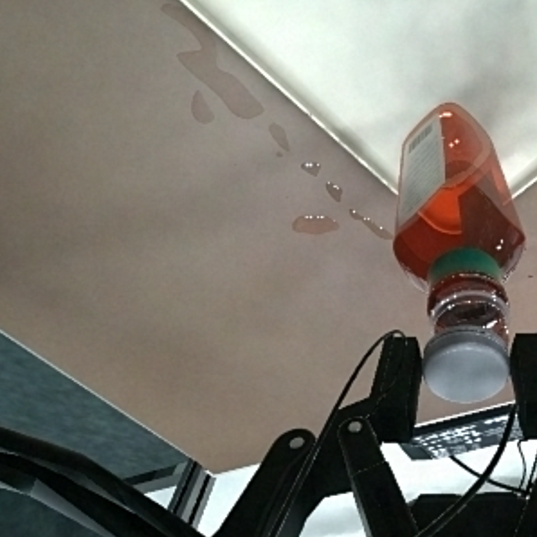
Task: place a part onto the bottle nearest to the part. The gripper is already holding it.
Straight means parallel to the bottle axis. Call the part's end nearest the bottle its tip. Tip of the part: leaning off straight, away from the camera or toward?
Away

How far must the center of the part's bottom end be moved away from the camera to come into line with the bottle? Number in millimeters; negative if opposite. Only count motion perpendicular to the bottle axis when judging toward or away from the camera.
-1.9

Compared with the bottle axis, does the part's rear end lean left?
yes

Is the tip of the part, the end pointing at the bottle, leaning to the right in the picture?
Yes

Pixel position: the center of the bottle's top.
(472, 343)

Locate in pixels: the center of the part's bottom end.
(465, 357)

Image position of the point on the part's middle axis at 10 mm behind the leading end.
(466, 373)

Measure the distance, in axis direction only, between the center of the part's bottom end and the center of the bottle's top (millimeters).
6.0

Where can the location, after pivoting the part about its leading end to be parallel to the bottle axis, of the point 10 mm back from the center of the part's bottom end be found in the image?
(467, 374)

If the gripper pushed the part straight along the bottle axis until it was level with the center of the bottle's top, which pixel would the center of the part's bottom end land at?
(464, 347)
